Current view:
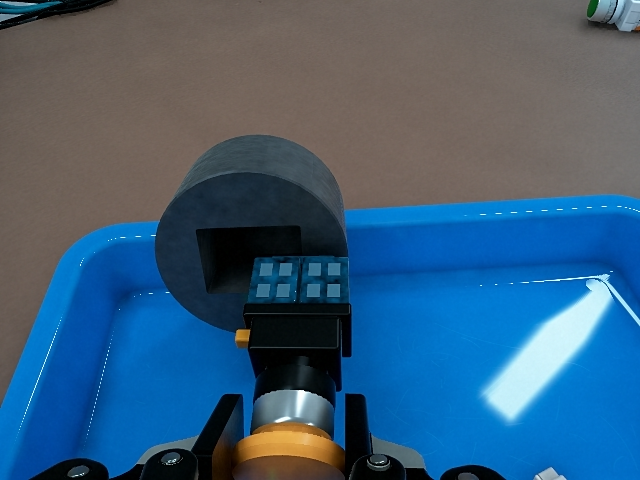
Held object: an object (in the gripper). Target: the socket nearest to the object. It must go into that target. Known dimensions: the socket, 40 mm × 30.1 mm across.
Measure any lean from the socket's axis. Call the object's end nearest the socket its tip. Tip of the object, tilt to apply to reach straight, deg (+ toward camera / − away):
-17°
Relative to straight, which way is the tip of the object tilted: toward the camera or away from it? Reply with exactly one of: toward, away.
toward
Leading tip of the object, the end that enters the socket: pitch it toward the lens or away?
Away
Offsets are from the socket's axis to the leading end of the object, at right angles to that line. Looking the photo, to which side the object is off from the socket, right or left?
Right
